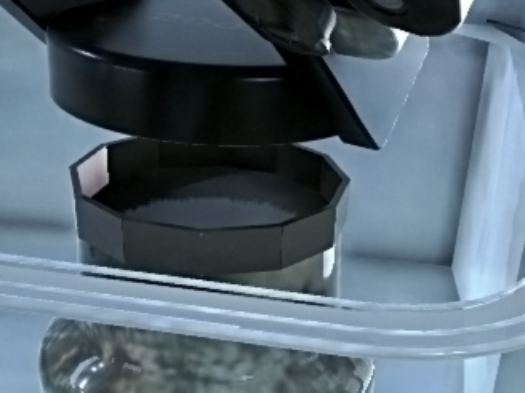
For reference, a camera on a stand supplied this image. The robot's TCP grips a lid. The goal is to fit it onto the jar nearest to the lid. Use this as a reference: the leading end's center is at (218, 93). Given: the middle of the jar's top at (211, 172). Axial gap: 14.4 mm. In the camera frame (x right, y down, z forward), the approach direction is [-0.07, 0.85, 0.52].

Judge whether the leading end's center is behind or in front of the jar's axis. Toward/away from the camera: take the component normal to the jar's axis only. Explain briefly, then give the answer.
Leading end at (218, 93), jar at (211, 172)
Gap along the axis ≈ 14.4 mm
Pushed straight on, it lands at (217, 169)
Its miss has a component of 3.4 px away from the viewer
Scale that way ≈ 1.93 px/mm
Offset = 3.4 / 1.93 = 1.8 mm
Answer: Behind
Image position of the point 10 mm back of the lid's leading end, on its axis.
(219, 37)
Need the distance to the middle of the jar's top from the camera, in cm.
16.4 cm
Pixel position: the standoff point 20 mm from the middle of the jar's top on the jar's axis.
(212, 64)
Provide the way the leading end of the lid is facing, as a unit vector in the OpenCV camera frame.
[-0.07, 0.86, 0.51]
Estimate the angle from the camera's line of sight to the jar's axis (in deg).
69°
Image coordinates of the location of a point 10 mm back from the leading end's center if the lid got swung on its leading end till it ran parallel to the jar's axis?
(219, 37)
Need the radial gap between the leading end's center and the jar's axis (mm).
2.1 mm
